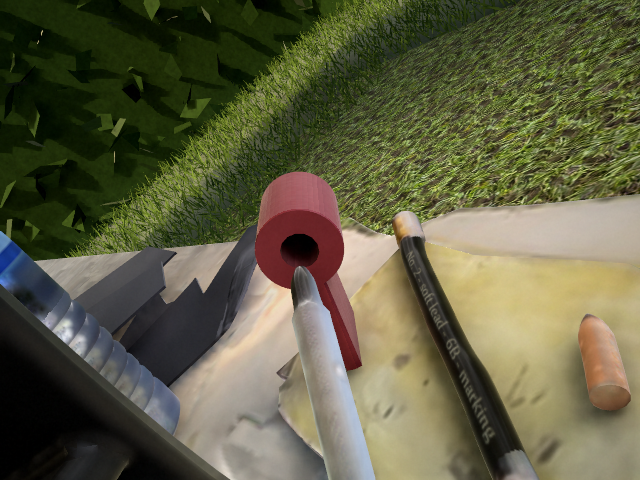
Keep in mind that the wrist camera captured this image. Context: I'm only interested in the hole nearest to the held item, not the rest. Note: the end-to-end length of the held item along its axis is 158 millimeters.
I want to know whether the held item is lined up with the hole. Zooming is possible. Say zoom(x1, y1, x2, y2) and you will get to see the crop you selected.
zoom(230, 180, 420, 370)
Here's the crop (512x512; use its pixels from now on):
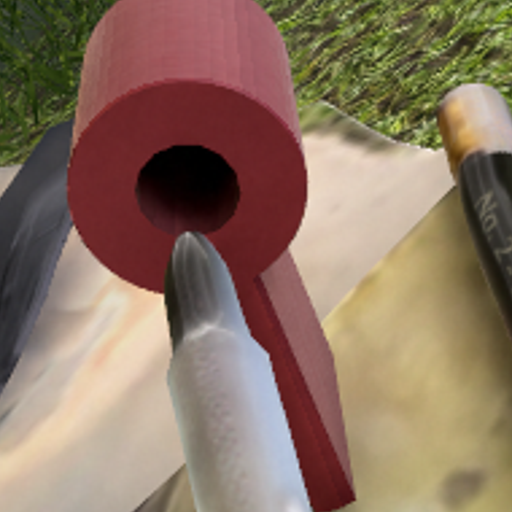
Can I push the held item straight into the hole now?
Not yet. Tilt the held item's tail end 7 deg to the left and 6 deg nearer to the camera, pivoting on its leading end. Move the held item 2.6 mm further from the camera. Then guide it straight in.
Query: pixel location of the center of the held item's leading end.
(190, 243)
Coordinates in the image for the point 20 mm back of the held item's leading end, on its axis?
(215, 353)
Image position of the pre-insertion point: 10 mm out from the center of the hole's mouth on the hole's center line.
(188, 229)
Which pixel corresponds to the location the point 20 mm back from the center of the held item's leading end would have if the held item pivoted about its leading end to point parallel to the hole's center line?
(191, 335)
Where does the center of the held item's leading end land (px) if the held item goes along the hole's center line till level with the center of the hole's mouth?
(189, 171)
